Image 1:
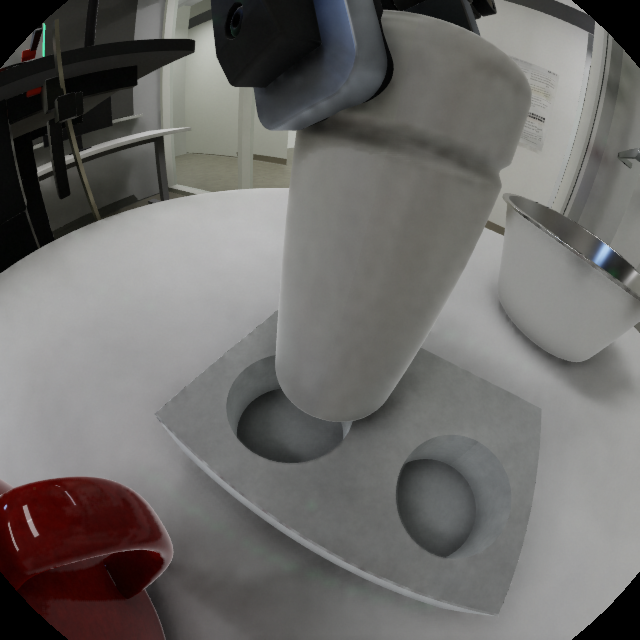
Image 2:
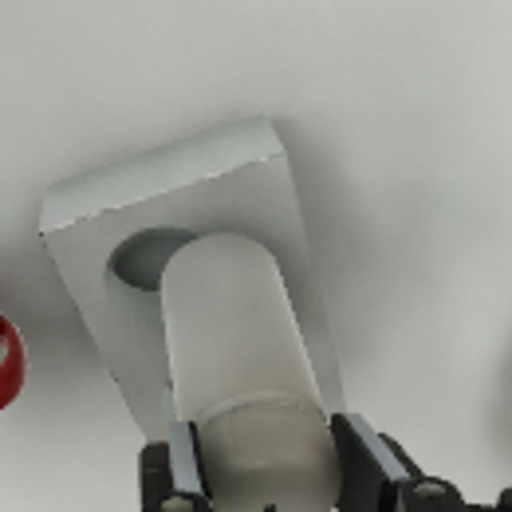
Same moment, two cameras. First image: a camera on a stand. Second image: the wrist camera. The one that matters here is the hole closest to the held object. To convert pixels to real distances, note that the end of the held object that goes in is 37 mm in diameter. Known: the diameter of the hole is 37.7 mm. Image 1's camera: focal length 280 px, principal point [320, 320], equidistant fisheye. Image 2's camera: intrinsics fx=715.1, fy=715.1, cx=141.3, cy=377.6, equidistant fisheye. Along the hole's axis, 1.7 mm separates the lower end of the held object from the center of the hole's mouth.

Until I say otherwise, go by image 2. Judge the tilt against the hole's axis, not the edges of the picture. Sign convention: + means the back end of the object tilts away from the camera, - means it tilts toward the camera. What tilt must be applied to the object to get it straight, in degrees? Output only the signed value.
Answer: -4
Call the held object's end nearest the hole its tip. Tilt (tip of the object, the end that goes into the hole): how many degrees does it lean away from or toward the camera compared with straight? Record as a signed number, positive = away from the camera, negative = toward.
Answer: -4°
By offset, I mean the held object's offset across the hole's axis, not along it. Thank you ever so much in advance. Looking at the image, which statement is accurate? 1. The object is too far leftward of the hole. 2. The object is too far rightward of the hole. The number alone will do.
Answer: 2
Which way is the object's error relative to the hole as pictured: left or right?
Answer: Right
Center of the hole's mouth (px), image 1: [290, 402]
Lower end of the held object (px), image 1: [334, 371]
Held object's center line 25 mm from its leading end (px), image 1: [352, 314]
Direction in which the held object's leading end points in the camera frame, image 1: [-0.15, 0.71, 0.69]
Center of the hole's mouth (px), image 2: [163, 278]
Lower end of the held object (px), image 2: [218, 278]
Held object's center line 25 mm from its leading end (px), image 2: [230, 331]
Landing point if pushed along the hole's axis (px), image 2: [217, 275]
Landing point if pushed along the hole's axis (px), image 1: [333, 374]
